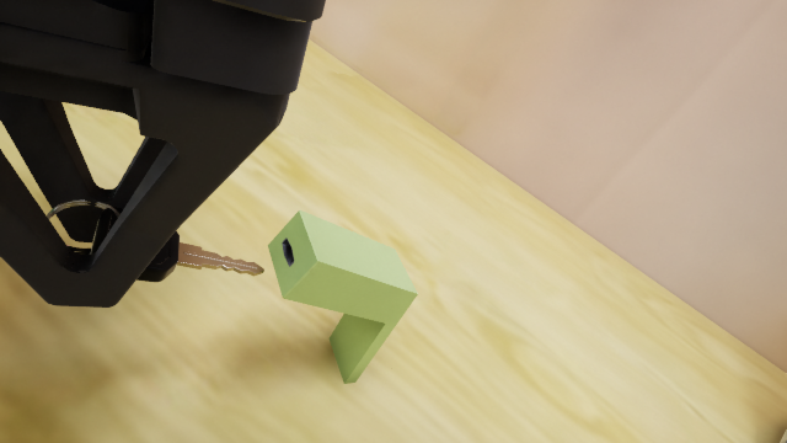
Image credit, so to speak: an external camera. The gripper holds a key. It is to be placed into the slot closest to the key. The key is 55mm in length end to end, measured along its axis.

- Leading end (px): x=263, y=271
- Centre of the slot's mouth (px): x=288, y=251
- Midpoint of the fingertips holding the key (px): x=93, y=270
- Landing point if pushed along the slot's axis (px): x=271, y=273
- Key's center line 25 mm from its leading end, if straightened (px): x=183, y=248
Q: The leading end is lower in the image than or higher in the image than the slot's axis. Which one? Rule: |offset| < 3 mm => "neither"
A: Lower
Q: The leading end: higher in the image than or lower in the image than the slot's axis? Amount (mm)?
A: 7.4 mm lower
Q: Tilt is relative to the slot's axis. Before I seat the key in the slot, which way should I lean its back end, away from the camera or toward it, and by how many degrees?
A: Toward the camera, by 13 degrees.
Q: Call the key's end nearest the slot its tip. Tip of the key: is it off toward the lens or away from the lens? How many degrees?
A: Toward the lens, 13°
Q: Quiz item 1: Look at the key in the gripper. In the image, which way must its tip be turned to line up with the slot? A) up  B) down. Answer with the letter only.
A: B
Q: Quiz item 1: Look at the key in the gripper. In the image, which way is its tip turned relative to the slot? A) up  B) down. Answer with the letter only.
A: A
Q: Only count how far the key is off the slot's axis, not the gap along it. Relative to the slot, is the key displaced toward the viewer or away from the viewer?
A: Away from the viewer
